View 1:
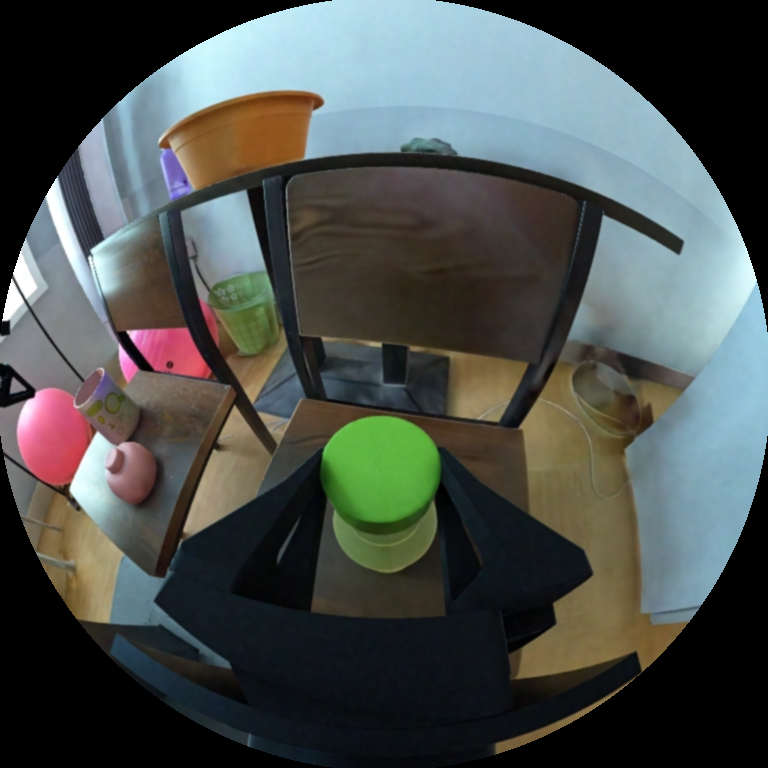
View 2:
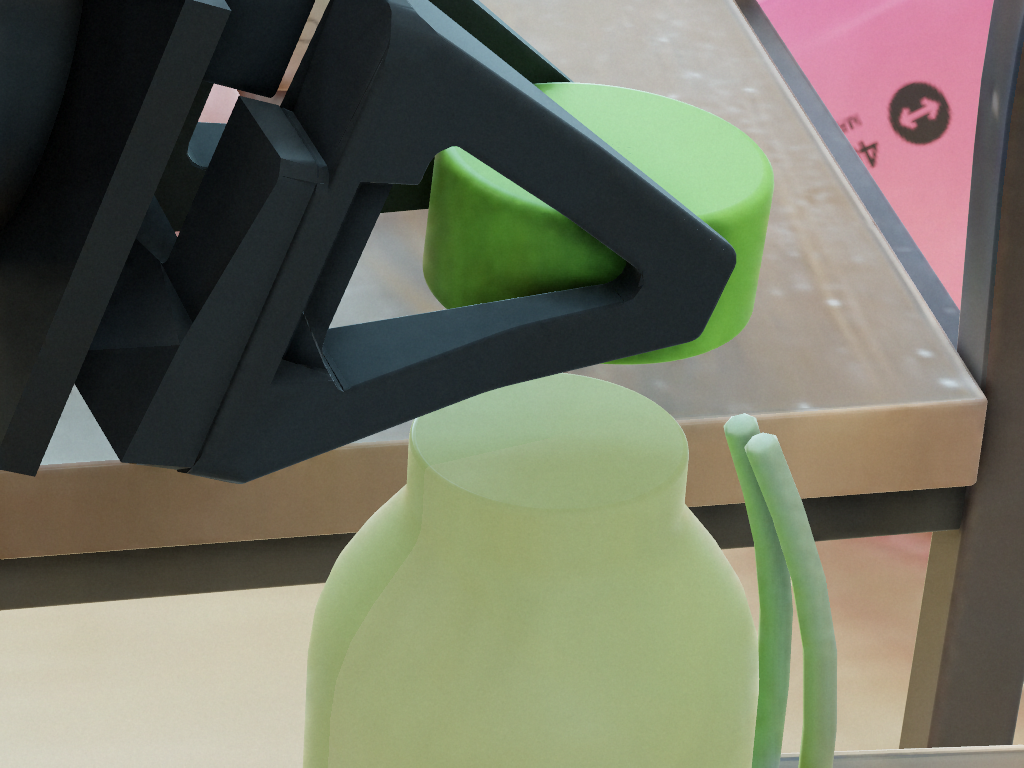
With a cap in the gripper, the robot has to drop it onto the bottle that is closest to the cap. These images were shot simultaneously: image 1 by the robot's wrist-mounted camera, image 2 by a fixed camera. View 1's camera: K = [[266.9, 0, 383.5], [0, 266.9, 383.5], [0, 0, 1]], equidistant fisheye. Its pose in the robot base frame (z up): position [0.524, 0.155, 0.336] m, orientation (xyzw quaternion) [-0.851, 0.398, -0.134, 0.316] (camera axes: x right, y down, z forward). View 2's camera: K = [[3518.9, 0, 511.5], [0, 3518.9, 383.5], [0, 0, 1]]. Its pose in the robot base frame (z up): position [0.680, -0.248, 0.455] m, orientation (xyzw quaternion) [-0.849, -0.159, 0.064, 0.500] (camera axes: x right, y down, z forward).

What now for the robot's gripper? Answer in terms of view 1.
Tilt the cap's top 4.0° toward the bottom of the picture, pivoting on its bottom. Move the cap 5 mm toward the bottom of the picture. Then slide it straight on.
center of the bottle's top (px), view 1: (383, 506)
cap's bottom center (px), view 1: (381, 484)
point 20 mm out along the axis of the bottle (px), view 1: (382, 496)
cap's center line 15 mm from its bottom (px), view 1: (380, 470)
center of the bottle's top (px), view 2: (549, 437)
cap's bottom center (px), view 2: (587, 286)
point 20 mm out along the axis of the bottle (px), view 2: (557, 318)
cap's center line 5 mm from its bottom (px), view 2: (592, 256)
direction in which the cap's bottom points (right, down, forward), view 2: [-0.12, 0.87, 0.47]
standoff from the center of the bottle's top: 24 mm
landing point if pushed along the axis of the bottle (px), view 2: (577, 431)
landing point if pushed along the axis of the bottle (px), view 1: (382, 498)
